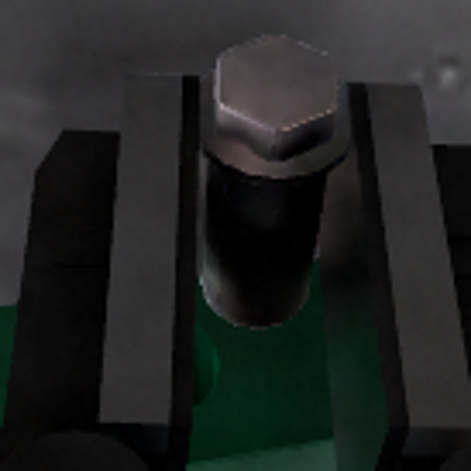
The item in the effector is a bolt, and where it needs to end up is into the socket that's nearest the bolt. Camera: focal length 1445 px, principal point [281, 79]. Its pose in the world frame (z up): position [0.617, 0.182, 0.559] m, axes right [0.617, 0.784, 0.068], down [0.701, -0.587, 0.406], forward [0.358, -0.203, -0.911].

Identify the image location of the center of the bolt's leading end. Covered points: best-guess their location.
[255, 284]

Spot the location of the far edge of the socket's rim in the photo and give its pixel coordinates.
[163, 312]

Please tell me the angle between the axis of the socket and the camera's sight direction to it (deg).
29 degrees

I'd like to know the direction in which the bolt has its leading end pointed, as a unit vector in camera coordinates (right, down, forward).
[-0.08, 0.68, 0.73]

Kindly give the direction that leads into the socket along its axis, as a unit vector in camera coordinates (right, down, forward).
[-0.08, 0.64, 0.76]

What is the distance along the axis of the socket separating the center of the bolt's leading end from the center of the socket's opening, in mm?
13.9 mm

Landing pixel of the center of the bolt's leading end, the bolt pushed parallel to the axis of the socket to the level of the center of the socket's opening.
[247, 353]

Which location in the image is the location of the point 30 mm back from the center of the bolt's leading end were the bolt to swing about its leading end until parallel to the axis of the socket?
[277, 95]

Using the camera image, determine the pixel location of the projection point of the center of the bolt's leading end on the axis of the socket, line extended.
[160, 295]

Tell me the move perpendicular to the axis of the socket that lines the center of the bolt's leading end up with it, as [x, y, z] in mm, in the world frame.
[-5.8, -7.6, 1.3]

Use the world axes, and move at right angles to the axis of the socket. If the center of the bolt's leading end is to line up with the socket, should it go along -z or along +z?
+z

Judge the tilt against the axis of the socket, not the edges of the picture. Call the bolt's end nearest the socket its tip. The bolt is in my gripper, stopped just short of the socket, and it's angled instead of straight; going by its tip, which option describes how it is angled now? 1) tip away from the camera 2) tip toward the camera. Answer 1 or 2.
2

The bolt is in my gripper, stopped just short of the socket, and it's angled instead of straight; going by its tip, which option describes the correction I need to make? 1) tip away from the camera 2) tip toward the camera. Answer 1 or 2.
1

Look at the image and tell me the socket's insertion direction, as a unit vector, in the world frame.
[0.68, -0.59, -0.44]

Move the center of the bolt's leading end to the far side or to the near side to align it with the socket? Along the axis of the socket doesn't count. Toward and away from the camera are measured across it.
near side

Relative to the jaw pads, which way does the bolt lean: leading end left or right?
right

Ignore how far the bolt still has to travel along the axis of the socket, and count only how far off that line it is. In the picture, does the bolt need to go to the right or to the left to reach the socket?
It needs to go to the left.

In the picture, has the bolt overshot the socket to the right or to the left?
It has overshot to the right.
